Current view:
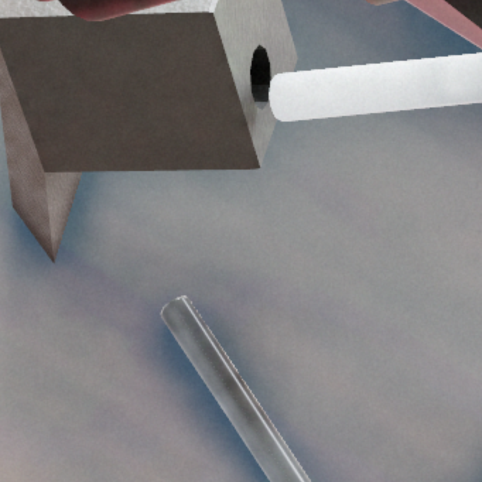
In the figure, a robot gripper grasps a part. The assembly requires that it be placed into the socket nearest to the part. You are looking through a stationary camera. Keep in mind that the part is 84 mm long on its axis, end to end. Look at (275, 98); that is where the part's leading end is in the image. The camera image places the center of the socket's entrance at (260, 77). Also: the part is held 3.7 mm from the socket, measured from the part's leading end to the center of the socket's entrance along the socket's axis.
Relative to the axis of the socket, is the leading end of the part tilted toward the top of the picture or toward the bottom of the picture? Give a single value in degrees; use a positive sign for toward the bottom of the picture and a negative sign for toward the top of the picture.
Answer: +4
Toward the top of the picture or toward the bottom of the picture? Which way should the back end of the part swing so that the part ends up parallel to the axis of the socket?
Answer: down
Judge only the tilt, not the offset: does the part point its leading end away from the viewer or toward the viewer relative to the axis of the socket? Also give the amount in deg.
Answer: away, 2°
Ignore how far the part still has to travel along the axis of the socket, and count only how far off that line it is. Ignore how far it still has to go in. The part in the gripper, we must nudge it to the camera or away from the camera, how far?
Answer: Away from the camera, 5 mm.
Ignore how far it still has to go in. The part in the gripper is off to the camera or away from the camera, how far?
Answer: To the camera, 5 mm.
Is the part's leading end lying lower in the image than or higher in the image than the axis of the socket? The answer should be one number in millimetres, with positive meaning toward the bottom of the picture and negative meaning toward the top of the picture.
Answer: +3
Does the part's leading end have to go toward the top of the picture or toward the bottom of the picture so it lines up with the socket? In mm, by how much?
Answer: up, 3 mm
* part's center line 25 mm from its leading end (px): (448, 81)
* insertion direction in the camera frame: [-0.95, 0.00, 0.33]
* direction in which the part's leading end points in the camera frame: [-0.93, 0.07, 0.36]
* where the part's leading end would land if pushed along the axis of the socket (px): (249, 98)
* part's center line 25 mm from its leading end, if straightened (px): (451, 94)
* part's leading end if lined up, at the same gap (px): (286, 76)
